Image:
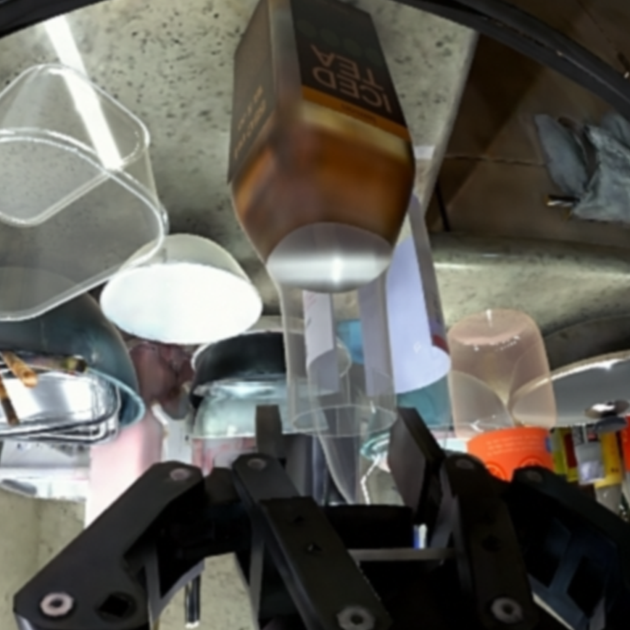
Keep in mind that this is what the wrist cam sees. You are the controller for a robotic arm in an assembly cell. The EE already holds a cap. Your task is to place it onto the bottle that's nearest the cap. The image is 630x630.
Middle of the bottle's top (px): (343, 422)
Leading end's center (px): (344, 511)
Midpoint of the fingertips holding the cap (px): (333, 433)
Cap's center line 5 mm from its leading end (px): (344, 528)
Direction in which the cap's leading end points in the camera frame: [0.03, -0.96, 0.28]
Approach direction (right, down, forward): [0.01, -0.95, 0.31]
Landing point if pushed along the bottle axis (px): (340, 415)
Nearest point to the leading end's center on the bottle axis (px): (346, 514)
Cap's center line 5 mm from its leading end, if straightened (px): (344, 528)
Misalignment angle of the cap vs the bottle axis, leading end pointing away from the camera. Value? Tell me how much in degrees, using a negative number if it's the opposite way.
-2
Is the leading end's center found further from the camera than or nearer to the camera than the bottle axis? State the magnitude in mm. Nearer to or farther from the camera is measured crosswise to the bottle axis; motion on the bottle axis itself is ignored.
7.4 mm nearer
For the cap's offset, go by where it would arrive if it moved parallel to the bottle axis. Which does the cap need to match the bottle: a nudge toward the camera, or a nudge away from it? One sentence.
It needs a nudge away from the camera.
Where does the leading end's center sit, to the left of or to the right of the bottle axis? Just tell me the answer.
Left
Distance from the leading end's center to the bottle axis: 7.4 mm
